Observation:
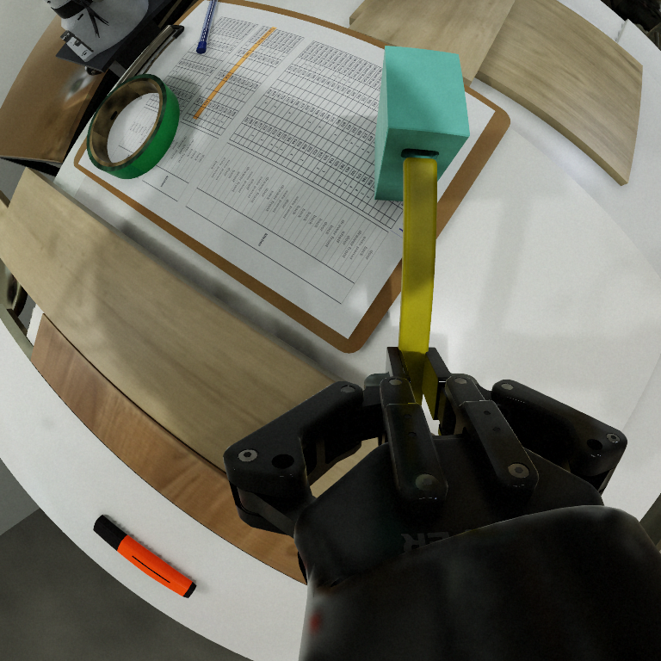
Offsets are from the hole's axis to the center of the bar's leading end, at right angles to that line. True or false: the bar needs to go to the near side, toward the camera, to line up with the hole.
True
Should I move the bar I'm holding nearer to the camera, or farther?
I should move it nearer.
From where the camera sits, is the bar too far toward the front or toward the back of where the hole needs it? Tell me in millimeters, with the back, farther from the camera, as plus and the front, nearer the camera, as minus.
+2.2 mm
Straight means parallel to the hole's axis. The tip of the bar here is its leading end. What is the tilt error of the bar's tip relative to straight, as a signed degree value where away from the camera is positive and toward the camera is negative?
-14°
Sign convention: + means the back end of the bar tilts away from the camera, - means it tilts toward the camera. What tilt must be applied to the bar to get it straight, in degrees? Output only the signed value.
-14
